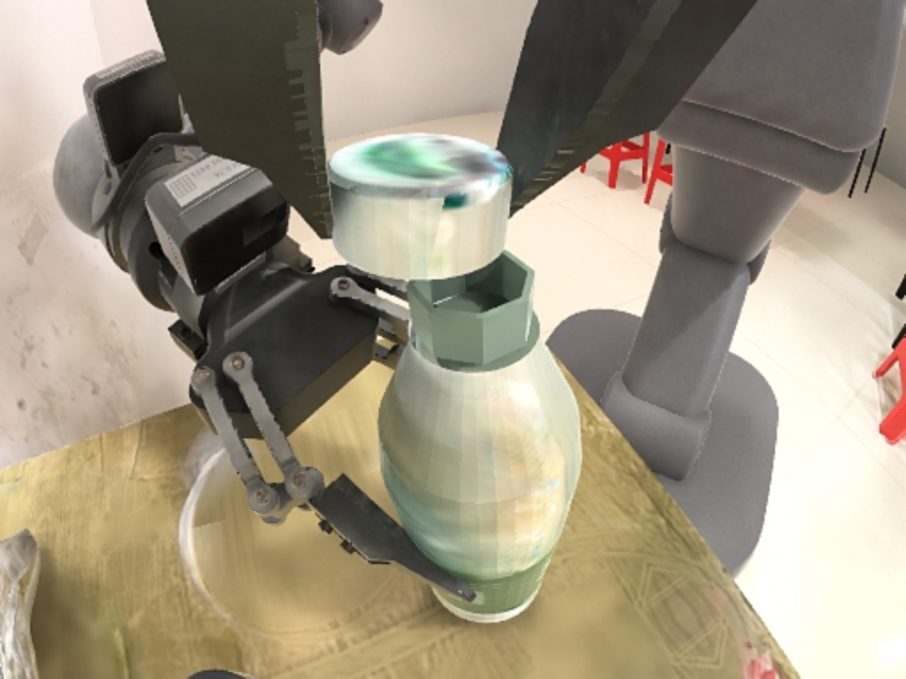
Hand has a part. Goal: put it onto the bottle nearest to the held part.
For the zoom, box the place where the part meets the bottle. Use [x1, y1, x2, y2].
[280, 70, 620, 410]
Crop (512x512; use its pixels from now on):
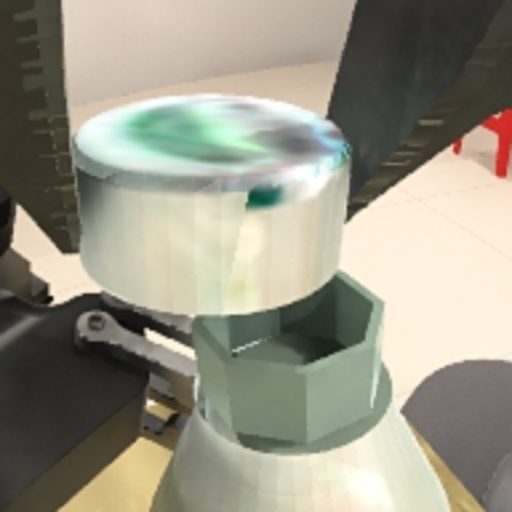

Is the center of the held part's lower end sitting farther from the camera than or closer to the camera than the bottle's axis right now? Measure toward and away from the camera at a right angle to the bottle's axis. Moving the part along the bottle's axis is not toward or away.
closer

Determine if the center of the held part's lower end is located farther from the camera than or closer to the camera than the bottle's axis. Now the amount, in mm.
closer, 2 mm

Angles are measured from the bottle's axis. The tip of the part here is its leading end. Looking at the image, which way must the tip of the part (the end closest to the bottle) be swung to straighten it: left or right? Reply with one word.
right

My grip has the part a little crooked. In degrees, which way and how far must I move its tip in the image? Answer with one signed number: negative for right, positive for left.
-6°

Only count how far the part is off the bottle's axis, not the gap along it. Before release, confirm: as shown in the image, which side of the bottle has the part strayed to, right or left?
Left

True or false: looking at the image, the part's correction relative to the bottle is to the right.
True

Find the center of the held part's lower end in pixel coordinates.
[209, 246]

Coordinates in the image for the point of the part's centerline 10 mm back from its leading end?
[209, 166]

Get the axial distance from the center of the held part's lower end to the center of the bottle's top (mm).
11 mm

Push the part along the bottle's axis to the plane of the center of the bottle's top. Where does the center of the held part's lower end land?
[219, 324]
